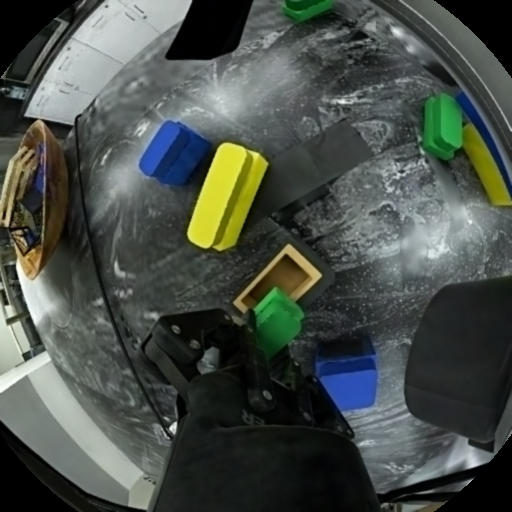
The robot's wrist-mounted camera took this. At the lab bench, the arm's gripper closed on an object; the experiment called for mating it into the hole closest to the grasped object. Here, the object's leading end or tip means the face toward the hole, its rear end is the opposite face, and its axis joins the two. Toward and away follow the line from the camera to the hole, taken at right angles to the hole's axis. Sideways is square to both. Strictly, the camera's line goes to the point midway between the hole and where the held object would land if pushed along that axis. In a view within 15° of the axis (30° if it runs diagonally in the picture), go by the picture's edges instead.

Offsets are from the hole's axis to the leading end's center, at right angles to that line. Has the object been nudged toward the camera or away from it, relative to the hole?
Away from it

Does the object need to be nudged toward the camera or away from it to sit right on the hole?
Toward it

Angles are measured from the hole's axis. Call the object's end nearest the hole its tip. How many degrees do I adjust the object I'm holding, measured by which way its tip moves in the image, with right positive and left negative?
13°

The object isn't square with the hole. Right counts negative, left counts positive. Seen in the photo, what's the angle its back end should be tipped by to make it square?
13°

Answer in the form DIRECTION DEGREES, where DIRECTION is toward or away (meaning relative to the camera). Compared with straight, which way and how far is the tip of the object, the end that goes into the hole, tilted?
away 8
